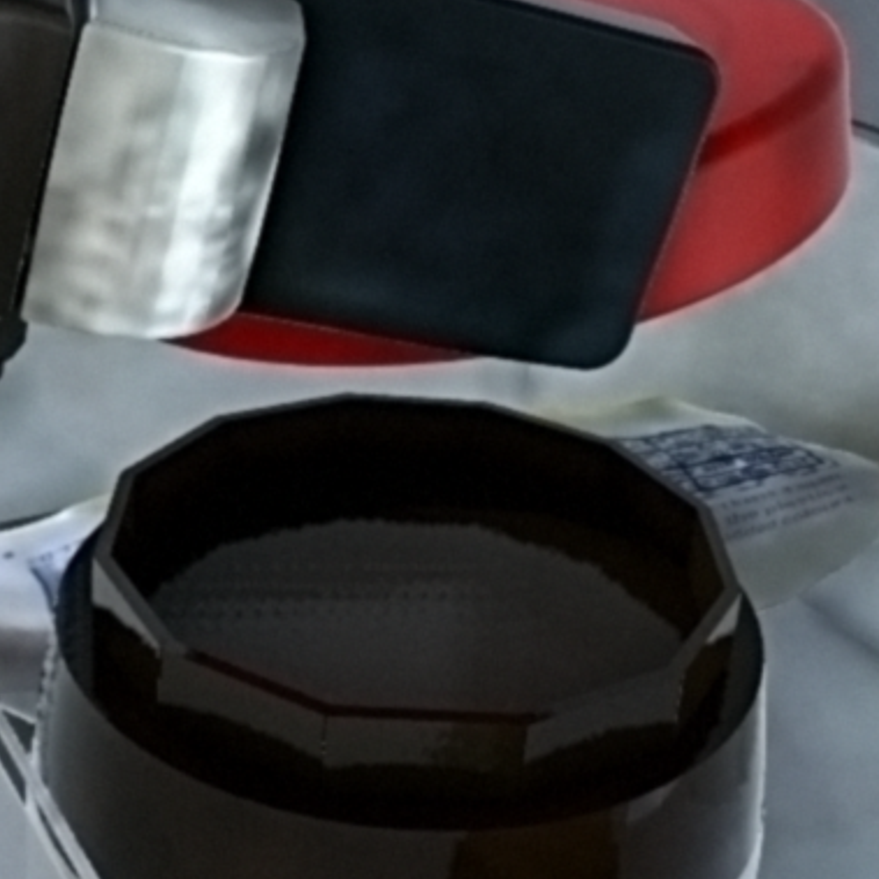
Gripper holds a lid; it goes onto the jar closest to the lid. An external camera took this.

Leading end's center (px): [455, 184]
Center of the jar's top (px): [421, 528]
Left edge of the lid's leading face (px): [77, 221]
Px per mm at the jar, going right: 11.1
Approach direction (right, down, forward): [-0.10, 0.92, 0.37]
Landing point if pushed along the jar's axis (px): [421, 525]
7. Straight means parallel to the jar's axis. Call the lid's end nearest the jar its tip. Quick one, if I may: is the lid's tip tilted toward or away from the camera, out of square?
Away
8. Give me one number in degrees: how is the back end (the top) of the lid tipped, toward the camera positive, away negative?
+4°
